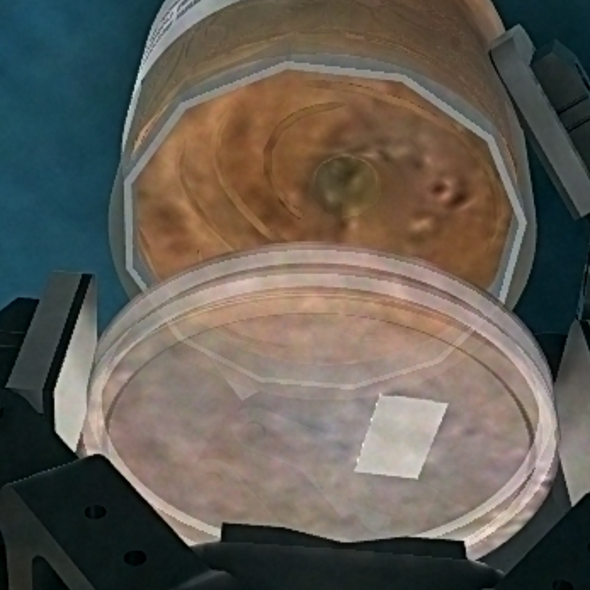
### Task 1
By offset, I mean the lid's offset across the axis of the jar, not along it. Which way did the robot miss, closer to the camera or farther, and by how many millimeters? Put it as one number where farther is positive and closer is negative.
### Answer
+16 mm
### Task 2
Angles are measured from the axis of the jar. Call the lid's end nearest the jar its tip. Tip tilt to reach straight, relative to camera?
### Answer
4° away from the camera.
